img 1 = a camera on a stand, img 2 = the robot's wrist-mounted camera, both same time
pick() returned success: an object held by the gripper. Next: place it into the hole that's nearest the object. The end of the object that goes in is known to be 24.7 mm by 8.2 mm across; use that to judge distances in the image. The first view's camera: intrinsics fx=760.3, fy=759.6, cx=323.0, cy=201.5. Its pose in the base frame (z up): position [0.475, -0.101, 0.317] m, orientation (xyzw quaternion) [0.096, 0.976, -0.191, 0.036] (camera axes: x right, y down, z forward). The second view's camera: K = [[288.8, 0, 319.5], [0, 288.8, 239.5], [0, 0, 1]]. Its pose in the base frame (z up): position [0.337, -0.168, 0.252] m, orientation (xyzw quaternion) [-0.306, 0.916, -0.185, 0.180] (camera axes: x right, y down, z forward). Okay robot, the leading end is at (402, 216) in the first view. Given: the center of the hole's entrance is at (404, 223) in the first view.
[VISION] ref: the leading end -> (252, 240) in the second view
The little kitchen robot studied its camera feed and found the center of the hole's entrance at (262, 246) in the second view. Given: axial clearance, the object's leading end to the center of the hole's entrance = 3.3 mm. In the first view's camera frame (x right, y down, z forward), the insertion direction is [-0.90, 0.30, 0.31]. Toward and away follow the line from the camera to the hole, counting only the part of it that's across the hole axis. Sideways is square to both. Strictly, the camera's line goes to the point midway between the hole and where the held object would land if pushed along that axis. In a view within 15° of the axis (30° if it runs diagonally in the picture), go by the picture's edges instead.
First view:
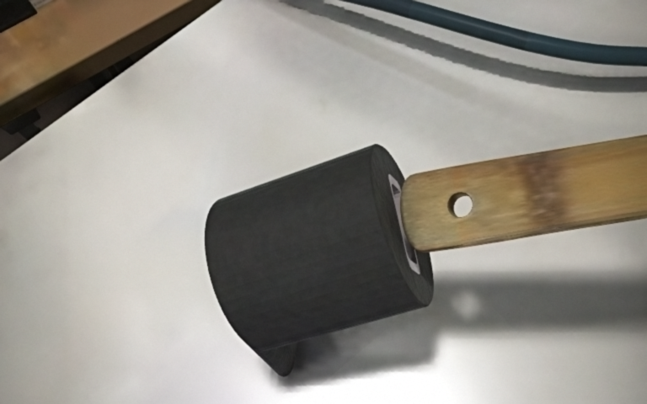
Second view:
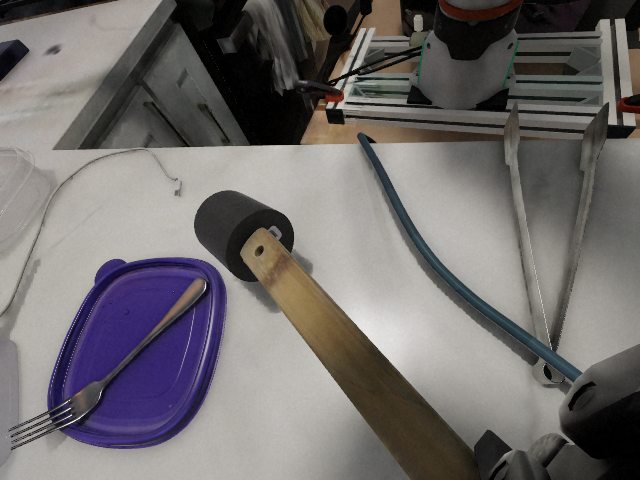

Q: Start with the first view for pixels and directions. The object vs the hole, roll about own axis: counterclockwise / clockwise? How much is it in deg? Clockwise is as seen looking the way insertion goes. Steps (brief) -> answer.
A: Across its leading end, its midline runs from (399, 189) to (406, 243)
Matched to the hole, that would run from (401, 190) to (404, 242)
So it's rolled about 10° counterclockwise
So: counterclockwise, 10 degrees
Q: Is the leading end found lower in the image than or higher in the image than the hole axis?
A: higher
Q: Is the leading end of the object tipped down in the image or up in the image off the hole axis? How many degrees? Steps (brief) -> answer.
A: Leading end at (402, 216)
50 mm back along its center line: (566, 190)
If it were straight, that would be at (560, 166)
The difference has a component of 24.5 px down in the image
At about 3.41 px/mm, that's 24.5 / 3.41 = 7.2 mm
Its rear end leans asin(7.2 / 50) = 8° that way, so its leading end points up in the image
So: up, 8 degrees
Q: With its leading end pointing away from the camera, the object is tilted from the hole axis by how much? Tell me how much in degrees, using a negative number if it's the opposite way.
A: 3
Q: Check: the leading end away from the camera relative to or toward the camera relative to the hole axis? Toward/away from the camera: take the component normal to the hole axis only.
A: toward
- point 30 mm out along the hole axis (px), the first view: (491, 196)
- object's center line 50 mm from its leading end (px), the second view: (285, 280)
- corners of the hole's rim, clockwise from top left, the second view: (271, 228), (279, 237), (254, 265), (245, 257)
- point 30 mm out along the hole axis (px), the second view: (286, 263)
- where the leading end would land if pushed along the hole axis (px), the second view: (249, 238)
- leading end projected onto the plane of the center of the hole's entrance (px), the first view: (393, 219)
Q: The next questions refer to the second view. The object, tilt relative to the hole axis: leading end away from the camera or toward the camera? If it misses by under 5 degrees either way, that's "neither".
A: neither
